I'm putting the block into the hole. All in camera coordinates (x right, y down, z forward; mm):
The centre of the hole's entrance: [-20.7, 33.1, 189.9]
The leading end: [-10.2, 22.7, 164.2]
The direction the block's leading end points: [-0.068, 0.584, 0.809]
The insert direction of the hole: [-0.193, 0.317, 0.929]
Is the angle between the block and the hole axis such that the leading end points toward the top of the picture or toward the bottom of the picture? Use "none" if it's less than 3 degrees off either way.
Down

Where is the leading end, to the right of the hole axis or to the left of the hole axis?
Right

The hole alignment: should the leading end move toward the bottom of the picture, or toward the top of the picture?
Down

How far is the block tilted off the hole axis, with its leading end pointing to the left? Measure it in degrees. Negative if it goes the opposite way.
-7
